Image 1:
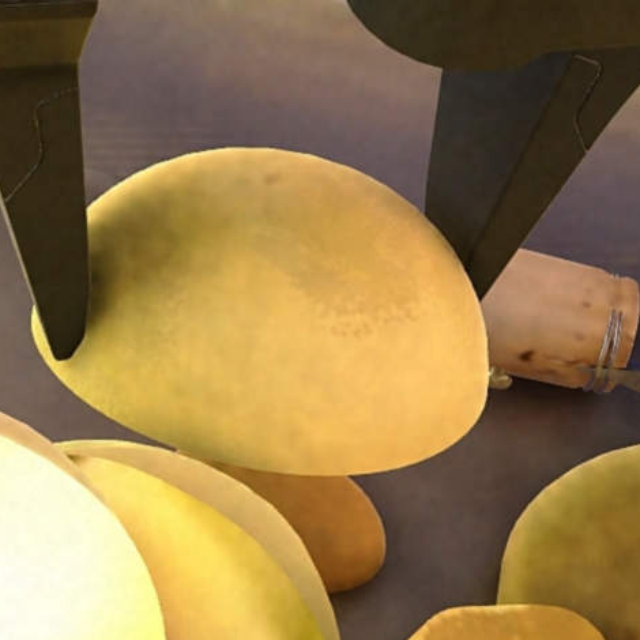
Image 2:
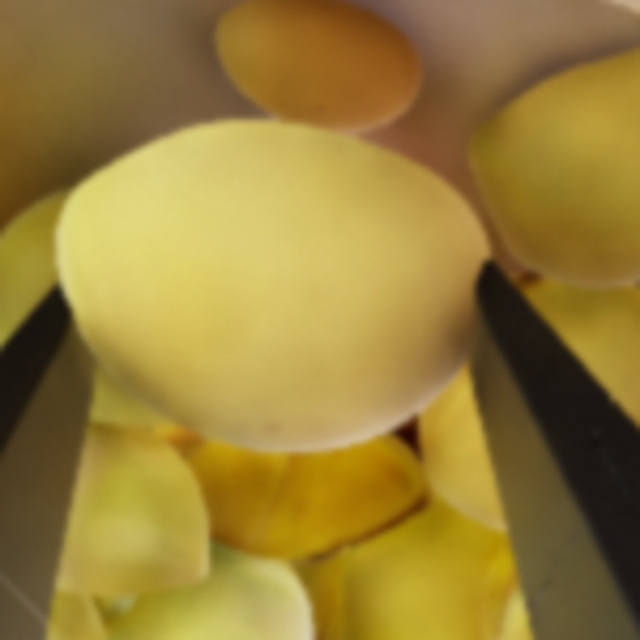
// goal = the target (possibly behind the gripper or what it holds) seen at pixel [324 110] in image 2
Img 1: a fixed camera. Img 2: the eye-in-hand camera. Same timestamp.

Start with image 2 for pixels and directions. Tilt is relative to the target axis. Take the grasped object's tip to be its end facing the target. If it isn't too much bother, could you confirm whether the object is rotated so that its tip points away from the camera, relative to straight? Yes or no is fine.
Yes
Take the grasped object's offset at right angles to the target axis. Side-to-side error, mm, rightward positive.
-9.4 mm
